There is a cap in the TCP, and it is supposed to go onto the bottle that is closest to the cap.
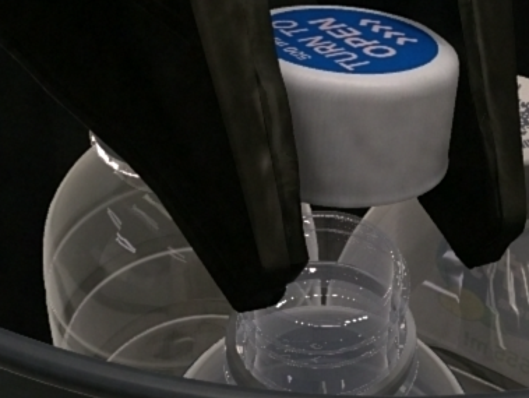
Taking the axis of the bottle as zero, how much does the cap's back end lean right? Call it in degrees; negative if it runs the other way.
+3.0

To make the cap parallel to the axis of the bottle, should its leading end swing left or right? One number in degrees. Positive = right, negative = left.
+3.0

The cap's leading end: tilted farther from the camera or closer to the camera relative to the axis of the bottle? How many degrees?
13.6 degrees closer

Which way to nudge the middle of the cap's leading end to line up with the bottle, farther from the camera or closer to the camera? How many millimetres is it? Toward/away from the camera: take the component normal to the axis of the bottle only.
2.0 mm farther

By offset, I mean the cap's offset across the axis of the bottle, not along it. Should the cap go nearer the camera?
No
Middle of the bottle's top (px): (323, 264)
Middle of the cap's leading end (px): (335, 151)
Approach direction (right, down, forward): [-0.06, 0.77, 0.63]
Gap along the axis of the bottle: 24.3 mm
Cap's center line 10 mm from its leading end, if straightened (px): (337, 93)
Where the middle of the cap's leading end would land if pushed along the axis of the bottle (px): (331, 274)
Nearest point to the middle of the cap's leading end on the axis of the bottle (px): (326, 142)
